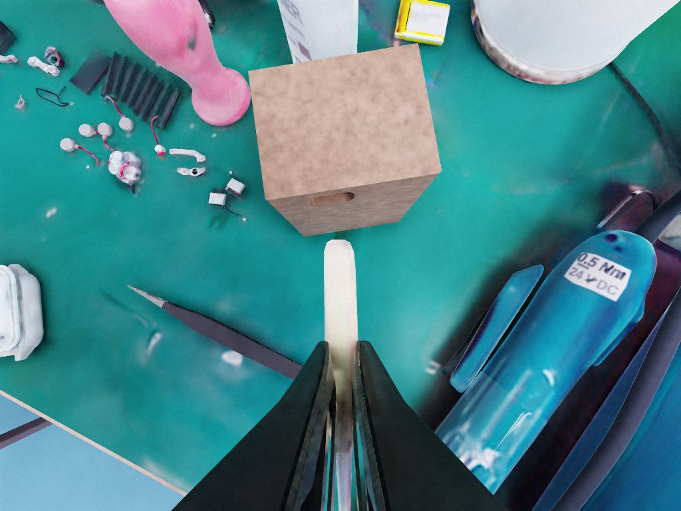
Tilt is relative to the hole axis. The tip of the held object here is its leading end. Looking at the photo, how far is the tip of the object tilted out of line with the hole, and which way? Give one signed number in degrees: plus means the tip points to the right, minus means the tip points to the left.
8°
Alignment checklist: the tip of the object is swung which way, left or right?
right
